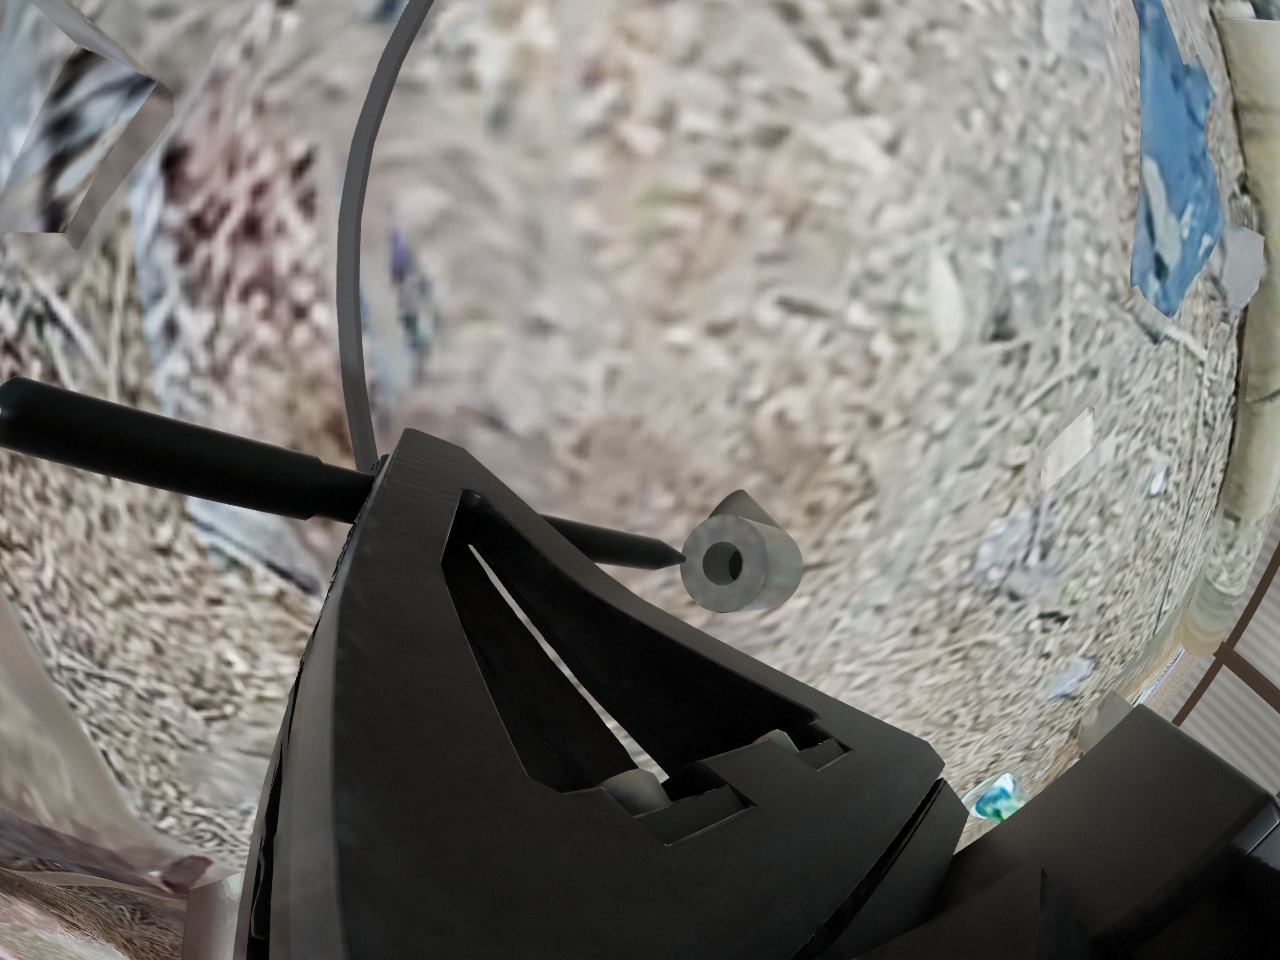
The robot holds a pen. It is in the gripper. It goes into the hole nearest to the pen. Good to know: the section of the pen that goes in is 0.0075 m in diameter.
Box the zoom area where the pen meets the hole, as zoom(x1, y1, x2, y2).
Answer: zoom(570, 470, 780, 680)
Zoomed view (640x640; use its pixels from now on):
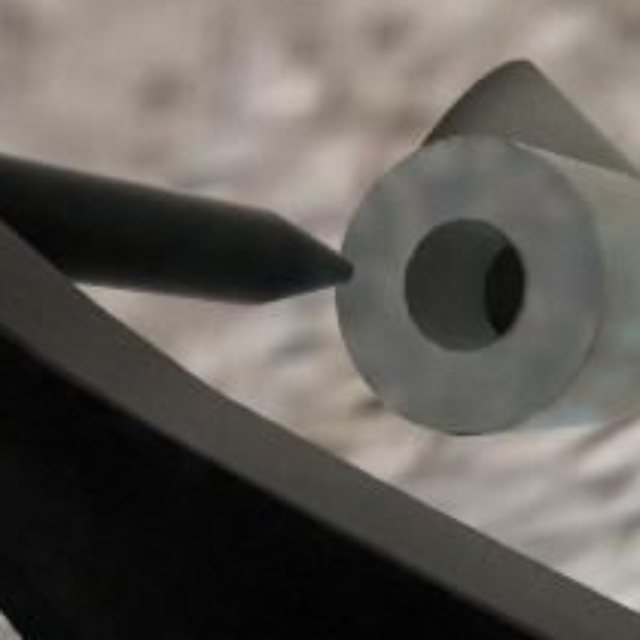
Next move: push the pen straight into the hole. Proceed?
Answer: Not yet. Swing the pen's rear end 5 degrees nearer to the camera, pivoting on its leading end. Then guide it straight in.
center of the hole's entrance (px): (463, 285)
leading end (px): (355, 272)
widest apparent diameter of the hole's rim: 135 px
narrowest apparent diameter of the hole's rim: 120 px
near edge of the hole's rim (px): (525, 291)
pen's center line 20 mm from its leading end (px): (201, 247)
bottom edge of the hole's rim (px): (456, 352)
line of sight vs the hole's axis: 25 degrees
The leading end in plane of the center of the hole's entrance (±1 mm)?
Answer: no
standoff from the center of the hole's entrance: 21 mm
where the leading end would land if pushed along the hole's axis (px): (463, 284)
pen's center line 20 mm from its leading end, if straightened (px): (218, 257)
